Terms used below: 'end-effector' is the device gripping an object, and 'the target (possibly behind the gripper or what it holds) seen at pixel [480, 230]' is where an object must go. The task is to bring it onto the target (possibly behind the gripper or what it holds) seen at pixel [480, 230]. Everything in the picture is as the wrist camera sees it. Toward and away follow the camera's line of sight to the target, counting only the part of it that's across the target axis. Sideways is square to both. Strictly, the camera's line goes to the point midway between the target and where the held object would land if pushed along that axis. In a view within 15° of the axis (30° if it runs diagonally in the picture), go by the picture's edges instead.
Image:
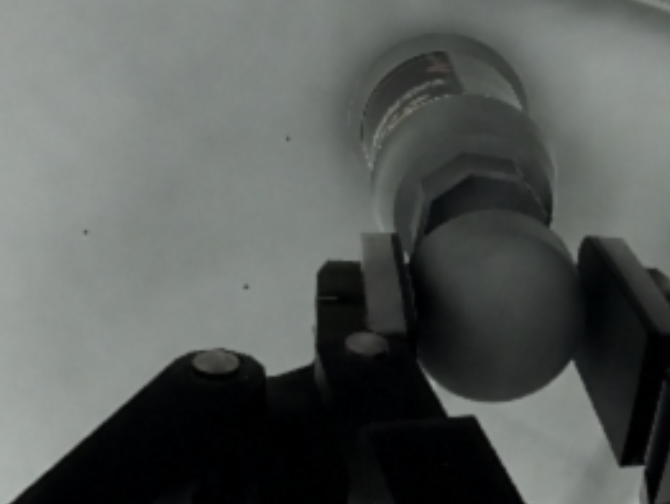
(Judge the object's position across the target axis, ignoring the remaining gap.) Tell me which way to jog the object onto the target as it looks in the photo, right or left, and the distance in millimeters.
Right, 2.7 millimeters

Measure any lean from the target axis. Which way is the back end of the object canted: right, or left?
It's canted right.

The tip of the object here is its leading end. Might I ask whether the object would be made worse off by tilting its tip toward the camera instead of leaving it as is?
No

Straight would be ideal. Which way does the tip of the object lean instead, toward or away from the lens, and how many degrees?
Away from the lens, 7.0°

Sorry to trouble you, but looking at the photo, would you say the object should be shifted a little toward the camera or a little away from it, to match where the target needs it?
toward
